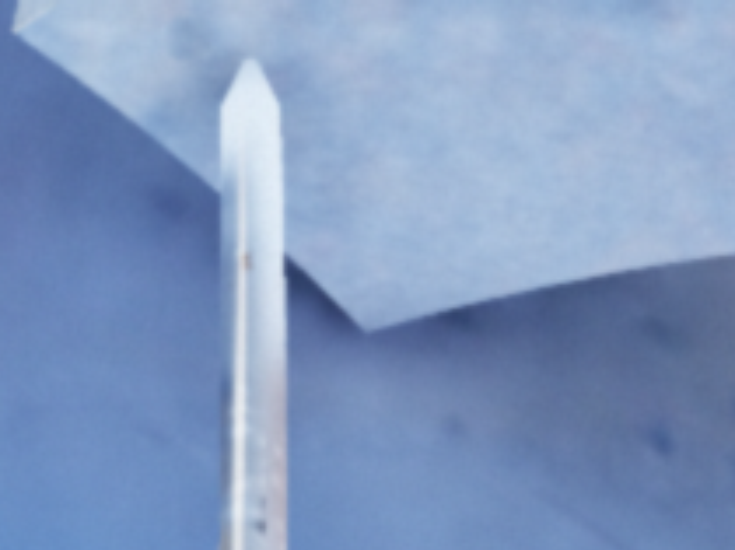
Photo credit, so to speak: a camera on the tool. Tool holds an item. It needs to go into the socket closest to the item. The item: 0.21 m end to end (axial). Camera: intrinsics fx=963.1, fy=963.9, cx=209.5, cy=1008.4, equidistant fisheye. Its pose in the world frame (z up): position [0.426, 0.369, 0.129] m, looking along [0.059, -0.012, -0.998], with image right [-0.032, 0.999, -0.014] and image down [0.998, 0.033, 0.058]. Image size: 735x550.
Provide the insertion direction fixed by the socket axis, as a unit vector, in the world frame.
[-1.00, -0.02, 0.00]
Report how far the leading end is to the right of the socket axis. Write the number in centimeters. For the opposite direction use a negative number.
0.63
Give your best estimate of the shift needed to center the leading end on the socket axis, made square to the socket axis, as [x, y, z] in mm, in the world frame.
[0.1, -6.3, 3.5]
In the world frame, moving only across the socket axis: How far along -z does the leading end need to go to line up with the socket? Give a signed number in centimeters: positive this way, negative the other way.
-0.35
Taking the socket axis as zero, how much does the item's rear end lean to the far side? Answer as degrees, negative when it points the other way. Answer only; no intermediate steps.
4
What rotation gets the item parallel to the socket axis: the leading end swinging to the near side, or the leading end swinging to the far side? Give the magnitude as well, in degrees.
far side, 4°
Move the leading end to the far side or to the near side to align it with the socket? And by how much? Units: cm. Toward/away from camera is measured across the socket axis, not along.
near side, 0.34 cm
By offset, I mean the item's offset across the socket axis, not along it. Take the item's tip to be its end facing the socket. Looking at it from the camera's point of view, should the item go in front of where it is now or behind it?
front
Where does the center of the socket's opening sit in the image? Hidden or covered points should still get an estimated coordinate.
[190, 38]
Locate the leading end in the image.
[250, 62]
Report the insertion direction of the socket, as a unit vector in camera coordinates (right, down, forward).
[0.01, -1.00, -0.06]
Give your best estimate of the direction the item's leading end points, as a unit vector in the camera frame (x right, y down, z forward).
[0.01, -0.99, -0.13]
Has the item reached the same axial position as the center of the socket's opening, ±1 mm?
yes
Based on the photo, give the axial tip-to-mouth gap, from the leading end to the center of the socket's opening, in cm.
0.04 cm
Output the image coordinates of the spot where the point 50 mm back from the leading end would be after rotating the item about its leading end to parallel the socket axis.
[253, 402]
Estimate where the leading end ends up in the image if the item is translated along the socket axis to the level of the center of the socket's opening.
[250, 61]
